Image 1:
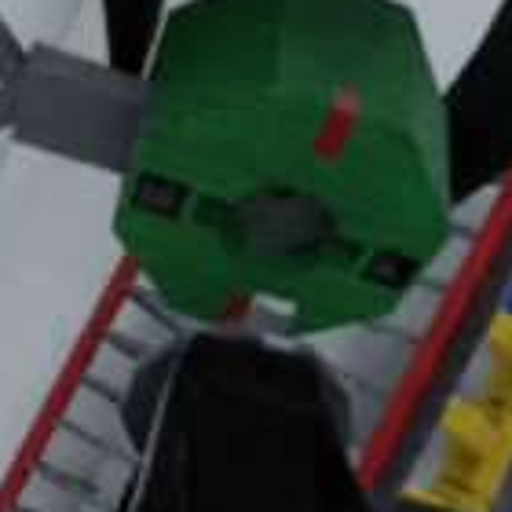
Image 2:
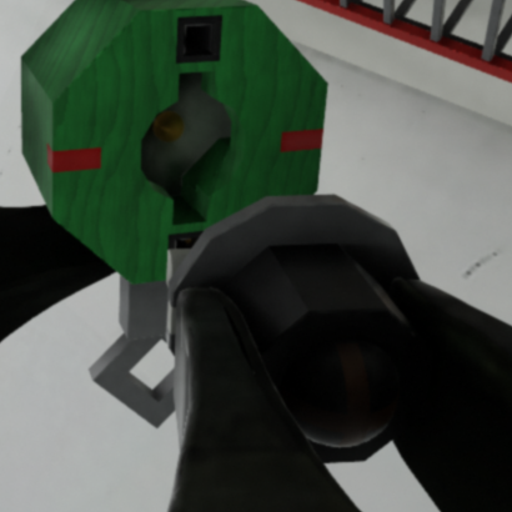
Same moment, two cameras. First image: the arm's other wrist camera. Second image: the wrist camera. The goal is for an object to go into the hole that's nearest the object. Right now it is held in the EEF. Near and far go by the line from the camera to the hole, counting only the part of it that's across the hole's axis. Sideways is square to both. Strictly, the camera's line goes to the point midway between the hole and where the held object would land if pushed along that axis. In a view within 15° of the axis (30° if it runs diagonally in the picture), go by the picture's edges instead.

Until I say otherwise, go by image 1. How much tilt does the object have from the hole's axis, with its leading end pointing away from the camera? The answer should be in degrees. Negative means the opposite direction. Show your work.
If it were straight, the object would be seen about 52° from end-on
It's seen about 43° from end-on
Its rear end leans 52 - 43 = 9° toward the camera, so its leading end points away from the camera
=> 9
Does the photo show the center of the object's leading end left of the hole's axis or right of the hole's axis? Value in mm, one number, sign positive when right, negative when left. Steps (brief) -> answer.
Leading end at [242, 363], hole at [277, 232]
Gap along the axis ≈ 38.2 mm
Pushed straight in, it lands at [257, 216]
Its miss has a component of 21.9 px left
Scale that way ≈ 4.82 px/mm
Offset = 21.9 / 4.82 = 4.5 mm
=> -4.5
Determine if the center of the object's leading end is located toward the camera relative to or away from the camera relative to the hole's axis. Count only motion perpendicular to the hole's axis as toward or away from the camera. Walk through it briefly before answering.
Image 1: leading end at [242, 363], hole at [277, 232]
Image 2: leading end at [261, 258], hole at [192, 150]
Let g be the gap along the axis, d the offset away from image 1's camera, and s the offset to the right in image 1
s ≈ -4.5 mm
In image 1 it looks 23.8 mm out along the axis: 0.7 g + 0.71 d + 0.01 s = 23.8
In image 2 it looks 5.9 mm across the axis (down is positive): -0.88 d - 0.47 s = 5.9
Solving: g = 38.4 mm, d = -4.3 mm
=> toward
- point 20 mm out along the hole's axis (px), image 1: [271, 305]
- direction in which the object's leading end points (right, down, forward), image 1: [0.10, -0.74, 0.66]
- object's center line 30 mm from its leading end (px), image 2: [332, 380]
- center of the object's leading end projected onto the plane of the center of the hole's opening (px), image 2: [180, 174]
